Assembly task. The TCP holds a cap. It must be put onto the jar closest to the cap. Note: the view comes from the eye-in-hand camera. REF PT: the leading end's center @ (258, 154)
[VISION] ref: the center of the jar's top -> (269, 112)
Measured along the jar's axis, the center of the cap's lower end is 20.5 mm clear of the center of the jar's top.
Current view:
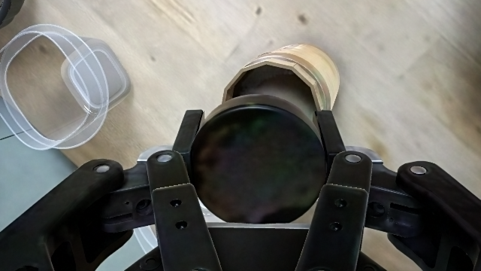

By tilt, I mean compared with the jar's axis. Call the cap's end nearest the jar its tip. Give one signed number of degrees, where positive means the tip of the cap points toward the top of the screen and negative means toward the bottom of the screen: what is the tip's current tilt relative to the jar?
6

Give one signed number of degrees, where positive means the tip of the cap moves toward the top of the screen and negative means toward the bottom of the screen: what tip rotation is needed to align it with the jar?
-6

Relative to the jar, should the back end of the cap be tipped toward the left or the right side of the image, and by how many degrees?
Toward the left side, 11 degrees

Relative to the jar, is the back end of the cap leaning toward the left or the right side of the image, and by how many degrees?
Toward the right side, 11 degrees

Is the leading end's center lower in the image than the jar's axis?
Yes

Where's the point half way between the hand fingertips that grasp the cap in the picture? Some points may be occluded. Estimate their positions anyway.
(258, 128)

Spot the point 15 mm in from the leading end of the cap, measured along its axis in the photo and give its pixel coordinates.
(256, 172)

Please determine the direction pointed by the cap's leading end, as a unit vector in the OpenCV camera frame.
[0.07, -0.38, 0.92]

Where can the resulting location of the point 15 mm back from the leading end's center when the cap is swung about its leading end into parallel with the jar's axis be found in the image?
(249, 167)

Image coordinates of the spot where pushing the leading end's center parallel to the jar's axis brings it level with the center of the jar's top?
(268, 139)
